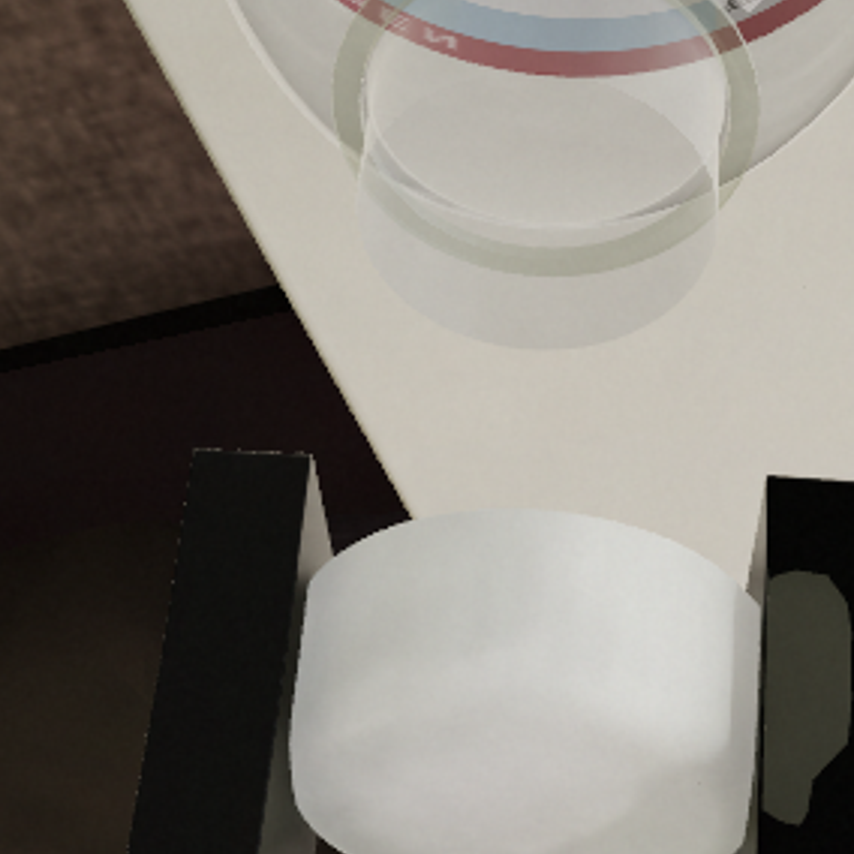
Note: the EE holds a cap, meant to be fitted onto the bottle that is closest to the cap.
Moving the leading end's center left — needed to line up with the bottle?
yes
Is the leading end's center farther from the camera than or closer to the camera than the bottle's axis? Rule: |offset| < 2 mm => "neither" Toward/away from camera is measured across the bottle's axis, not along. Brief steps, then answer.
Leading end at [535, 638], bottle at [536, 219]
Gap along the axis ≈ 21.6 mm
Pushed straight on, it lands at [552, 382]
Its miss has a component of 160.7 px farther from the camera
Scale that way ≈ 11.46 px/mm
Offset = 160.7 / 11.46 = 14.0 mm
=> farther
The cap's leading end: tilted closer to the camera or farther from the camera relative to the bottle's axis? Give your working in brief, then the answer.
If it were straight, the cap would be seen about 52° from end-on
It's seen about 59° from end-on
Its back end leans 59 - 52 = 7° farther from the camera, so its leading end points closer to the camera
=> closer
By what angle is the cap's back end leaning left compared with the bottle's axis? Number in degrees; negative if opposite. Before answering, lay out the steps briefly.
Leading end at [535, 638]
10 mm back along its center line: [522, 789]
If it were straight, that would be at [526, 777]
The difference has a component of 2.6 px left
At about 17.61 px/mm, that's 2.6 / 17.61 = 0.1 mm
Its back end leans asin(0.1 / 10) = 1° that way, so its leading end points right
=> 1
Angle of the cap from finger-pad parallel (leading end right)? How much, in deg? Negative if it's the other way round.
0
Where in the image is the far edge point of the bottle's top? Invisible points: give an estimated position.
[527, 351]
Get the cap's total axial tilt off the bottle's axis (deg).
7°
